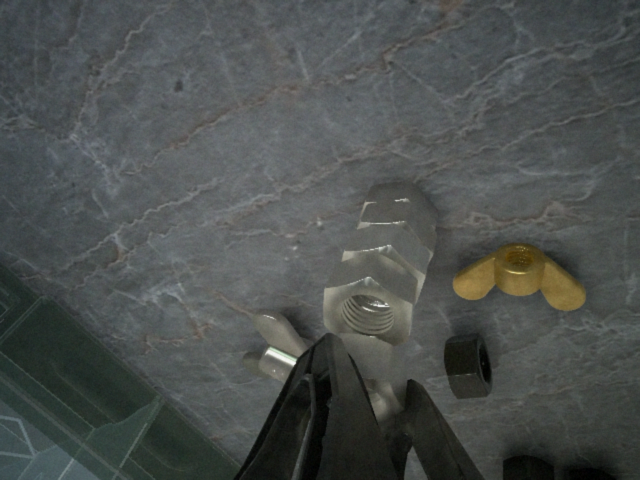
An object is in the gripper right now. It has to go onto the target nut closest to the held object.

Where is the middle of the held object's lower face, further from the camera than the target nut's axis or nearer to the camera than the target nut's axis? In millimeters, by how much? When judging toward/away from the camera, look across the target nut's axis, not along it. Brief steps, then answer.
Leading end at [359, 358], target nut at [366, 319]
Gap along the axis ≈ 3.7 mm
Pushed straight on, it lands at [362, 349]
Its miss has a component of 29.6 px further from the camera
Scale that way ≈ 2.59 px/mm
Offset = 29.6 / 2.59 = 11.4 mm
Answer: Further, 11.4 mm

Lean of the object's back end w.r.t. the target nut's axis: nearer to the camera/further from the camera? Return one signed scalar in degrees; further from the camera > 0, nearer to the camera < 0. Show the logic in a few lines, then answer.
Leading end at [359, 358]
10 mm back along its center line: [354, 391]
If it were straight, that would be at [351, 387]
The difference has a component of 3.7 px further from the camera
At about 2.49 px/mm, that's 3.7 / 2.49 = 1.5 mm
Its back end leans asin(1.5 / 10) = 9° that way, so its leading end points nearer to the camera
Answer: +9
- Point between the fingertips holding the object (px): [359, 373]
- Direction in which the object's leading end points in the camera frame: [0.19, -0.70, 0.69]
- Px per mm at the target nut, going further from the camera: 2.7
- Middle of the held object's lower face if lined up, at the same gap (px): [363, 328]
